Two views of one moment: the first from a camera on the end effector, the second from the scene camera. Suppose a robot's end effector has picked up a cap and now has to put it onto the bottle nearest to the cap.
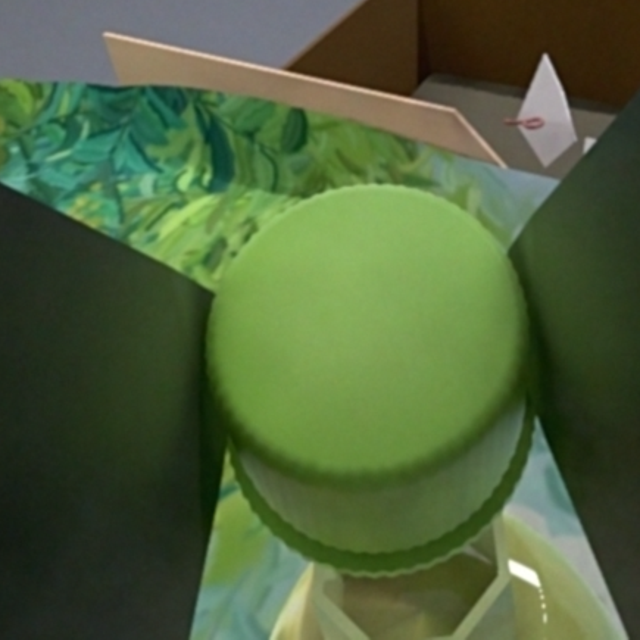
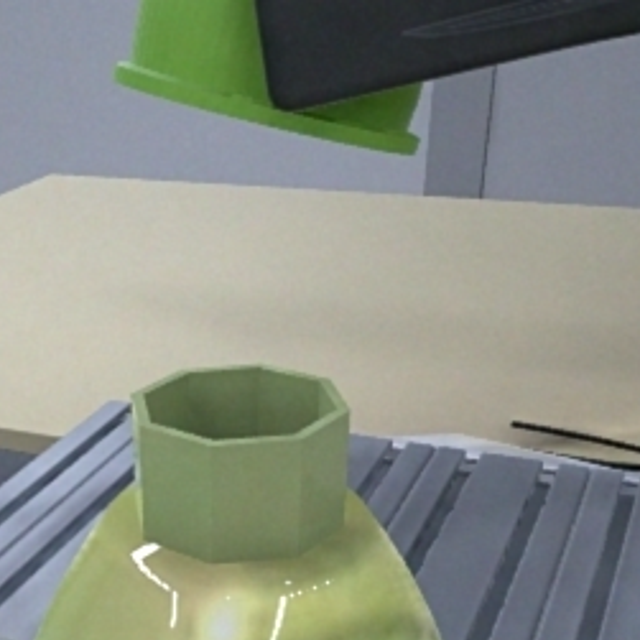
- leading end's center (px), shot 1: (381, 402)
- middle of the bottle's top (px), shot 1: (410, 547)
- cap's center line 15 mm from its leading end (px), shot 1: (370, 336)
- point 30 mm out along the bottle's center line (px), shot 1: (378, 393)
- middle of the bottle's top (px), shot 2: (237, 401)
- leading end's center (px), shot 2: (263, 116)
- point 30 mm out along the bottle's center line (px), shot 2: (239, 137)
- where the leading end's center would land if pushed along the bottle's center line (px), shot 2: (259, 398)
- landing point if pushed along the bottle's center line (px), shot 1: (415, 567)
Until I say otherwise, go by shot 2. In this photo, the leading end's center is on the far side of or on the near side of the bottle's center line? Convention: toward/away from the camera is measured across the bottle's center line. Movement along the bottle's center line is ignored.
far side
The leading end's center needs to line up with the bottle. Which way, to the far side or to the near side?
near side
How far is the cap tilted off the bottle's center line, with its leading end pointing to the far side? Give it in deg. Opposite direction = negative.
-6
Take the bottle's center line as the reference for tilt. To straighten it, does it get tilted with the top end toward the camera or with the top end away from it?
Top toward
